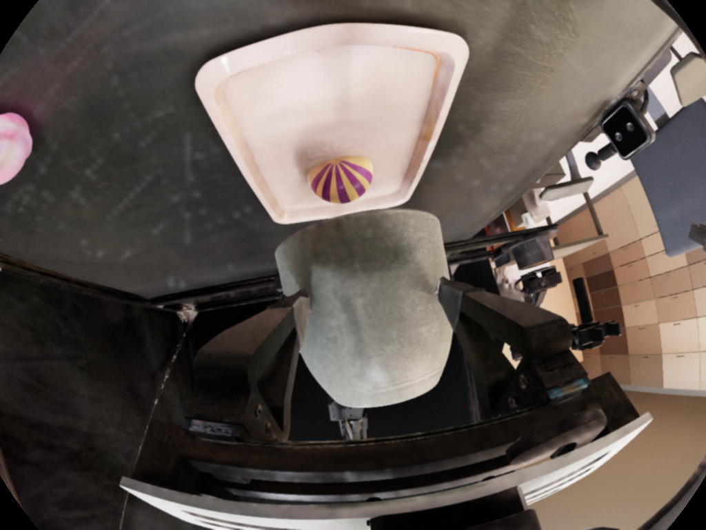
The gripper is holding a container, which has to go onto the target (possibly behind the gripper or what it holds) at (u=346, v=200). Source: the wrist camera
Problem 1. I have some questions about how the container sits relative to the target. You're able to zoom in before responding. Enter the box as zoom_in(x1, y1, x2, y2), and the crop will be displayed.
zoom_in(260, 120, 530, 390)
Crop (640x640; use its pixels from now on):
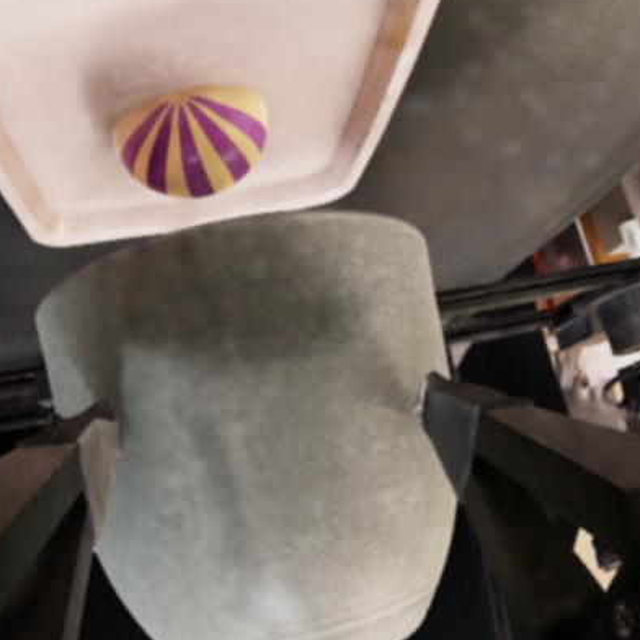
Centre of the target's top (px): (203, 189)
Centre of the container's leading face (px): (234, 289)
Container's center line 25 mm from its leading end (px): (249, 366)
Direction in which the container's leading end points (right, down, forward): [-0.18, -0.96, 0.21]
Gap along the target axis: 41.0 mm
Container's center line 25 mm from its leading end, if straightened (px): (250, 365)
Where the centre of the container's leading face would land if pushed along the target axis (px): (211, 176)

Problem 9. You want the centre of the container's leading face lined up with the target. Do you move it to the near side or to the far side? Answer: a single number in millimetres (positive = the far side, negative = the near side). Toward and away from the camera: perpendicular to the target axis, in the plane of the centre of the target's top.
+8.9

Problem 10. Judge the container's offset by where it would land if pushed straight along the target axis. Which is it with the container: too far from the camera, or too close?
Too close to the camera, 8.9 mm.

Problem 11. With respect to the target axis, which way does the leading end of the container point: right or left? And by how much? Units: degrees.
0°

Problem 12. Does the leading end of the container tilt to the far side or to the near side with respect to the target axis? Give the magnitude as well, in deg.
1° to the near side
